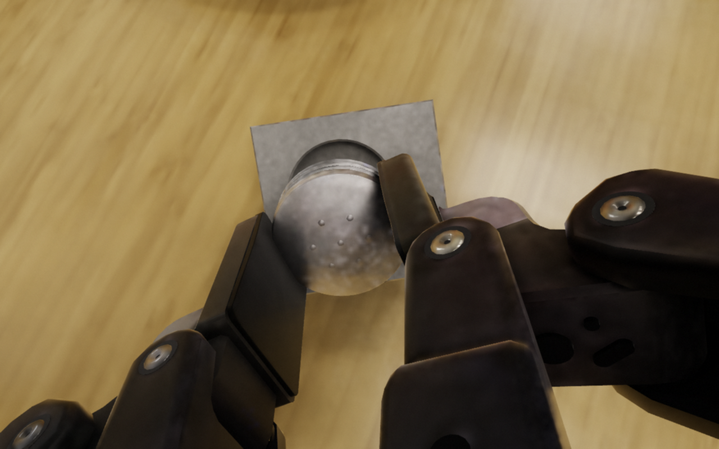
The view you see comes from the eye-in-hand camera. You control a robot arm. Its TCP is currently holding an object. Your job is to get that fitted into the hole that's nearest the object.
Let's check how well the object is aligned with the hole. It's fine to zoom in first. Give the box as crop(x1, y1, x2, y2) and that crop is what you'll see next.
crop(180, 90, 470, 380)
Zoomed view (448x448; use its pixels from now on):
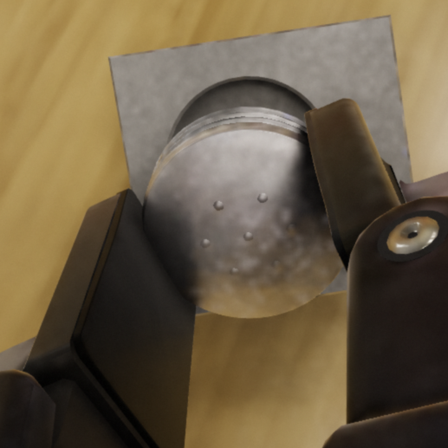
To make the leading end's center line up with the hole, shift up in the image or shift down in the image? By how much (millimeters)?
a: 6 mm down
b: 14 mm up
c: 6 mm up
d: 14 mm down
c
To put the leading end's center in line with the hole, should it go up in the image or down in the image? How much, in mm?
6 mm up
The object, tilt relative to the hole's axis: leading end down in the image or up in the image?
Up
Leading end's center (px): (249, 203)
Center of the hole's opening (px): (250, 162)
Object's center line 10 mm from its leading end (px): (248, 234)
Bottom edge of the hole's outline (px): (250, 247)
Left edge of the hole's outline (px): (163, 162)
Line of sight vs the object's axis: 24.8°
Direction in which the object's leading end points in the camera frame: [-0.02, -0.42, 0.91]
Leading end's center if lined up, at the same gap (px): (251, 166)
